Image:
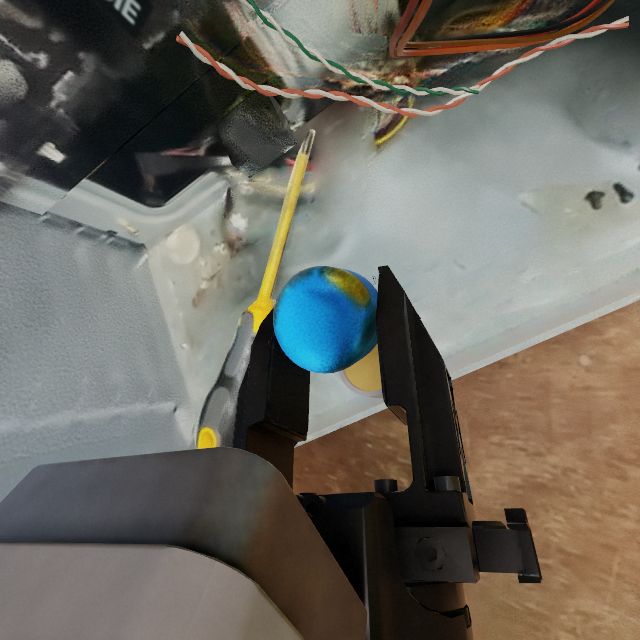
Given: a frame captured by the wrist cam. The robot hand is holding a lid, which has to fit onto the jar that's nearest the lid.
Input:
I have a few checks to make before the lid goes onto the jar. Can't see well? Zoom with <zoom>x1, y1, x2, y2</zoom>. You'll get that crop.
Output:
<zoom>260, 160, 490, 390</zoom>
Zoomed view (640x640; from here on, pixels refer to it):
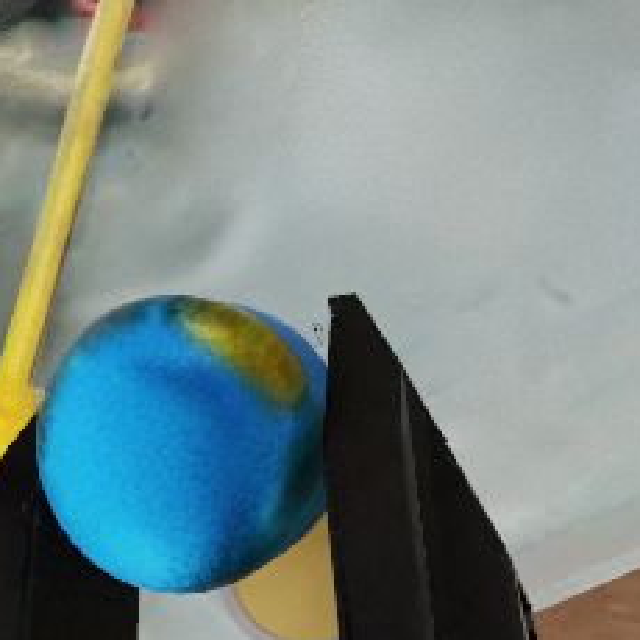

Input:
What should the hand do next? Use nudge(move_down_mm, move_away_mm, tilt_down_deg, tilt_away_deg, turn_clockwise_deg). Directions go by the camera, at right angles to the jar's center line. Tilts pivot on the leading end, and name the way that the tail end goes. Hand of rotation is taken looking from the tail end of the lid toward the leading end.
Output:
nudge(16.3, -3.7, -9, 3, 0)

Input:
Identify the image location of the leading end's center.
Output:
[216, 436]

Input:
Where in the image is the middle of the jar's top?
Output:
[299, 567]

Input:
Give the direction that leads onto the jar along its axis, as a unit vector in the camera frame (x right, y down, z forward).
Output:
[0.39, 0.10, 0.92]

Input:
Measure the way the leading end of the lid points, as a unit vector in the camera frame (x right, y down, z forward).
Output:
[0.35, -0.07, 0.94]

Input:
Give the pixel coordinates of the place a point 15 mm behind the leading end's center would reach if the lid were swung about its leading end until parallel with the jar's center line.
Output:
[170, 422]

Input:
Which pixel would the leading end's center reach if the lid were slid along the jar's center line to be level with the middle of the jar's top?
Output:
[289, 458]

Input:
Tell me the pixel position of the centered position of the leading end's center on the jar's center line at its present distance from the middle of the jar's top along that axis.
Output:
[226, 570]

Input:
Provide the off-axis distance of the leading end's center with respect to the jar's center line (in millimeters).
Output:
16.7 mm
